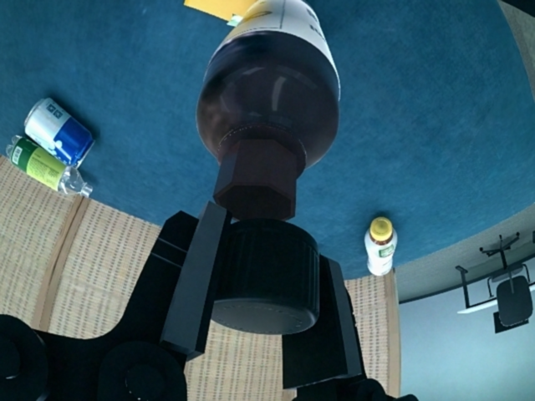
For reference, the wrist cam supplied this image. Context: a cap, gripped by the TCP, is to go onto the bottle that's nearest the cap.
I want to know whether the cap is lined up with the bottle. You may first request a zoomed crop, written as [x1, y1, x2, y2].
[120, 120, 380, 380]
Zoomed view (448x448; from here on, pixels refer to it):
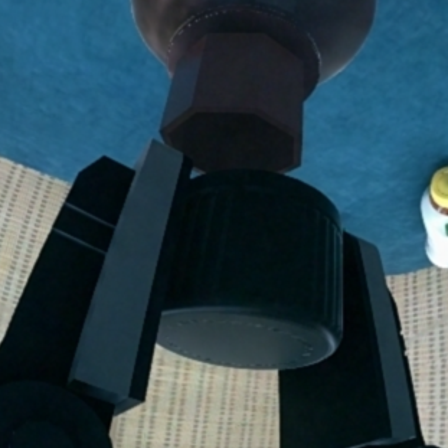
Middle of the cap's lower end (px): [250, 230]
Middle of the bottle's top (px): [232, 150]
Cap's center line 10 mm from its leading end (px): [243, 285]
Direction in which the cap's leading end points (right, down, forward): [0.10, -0.70, 0.71]
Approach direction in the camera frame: [0.09, -0.83, 0.55]
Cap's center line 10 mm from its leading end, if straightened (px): [244, 289]
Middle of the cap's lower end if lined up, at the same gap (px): [222, 218]
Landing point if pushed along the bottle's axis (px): [257, 165]

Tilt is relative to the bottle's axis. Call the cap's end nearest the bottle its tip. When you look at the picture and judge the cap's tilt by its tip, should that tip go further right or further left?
The tip should go further left.

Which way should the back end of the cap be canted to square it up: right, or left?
It should be canted right.

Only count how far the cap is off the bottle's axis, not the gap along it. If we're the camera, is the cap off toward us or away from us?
away from us

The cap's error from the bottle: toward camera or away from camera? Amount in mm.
Away from camera, 4 mm.

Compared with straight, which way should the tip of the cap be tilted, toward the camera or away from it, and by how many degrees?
Toward the camera, 12°
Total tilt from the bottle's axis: 12 degrees
